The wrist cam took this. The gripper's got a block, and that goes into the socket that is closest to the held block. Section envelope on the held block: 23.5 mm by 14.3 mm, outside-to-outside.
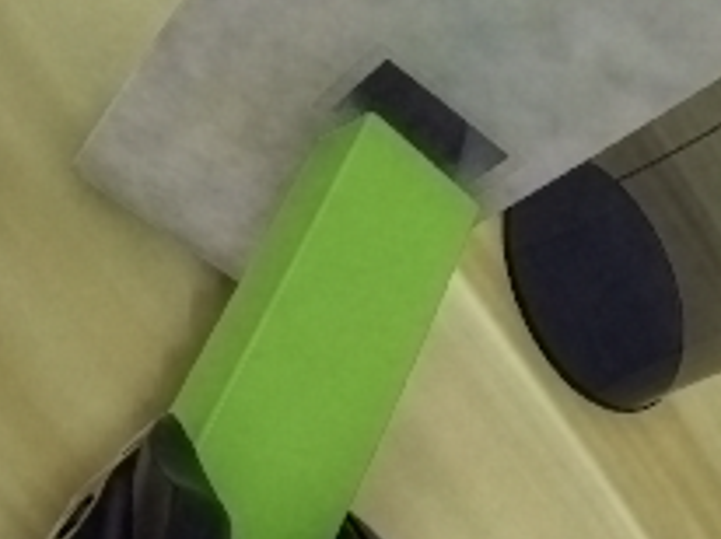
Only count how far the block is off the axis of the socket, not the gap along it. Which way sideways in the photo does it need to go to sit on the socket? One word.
right
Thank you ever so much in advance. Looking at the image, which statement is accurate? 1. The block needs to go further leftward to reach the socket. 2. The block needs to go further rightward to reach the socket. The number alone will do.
2
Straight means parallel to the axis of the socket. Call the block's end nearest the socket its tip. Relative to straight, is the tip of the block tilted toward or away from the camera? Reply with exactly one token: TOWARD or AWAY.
TOWARD
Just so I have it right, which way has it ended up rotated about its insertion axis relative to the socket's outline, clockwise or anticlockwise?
Clockwise
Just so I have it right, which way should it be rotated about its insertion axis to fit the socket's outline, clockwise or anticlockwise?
Anticlockwise
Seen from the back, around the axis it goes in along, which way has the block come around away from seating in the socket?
Clockwise
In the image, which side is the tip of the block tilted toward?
Right
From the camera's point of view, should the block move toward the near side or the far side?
Toward the near side.
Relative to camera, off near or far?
Far
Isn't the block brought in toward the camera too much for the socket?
No
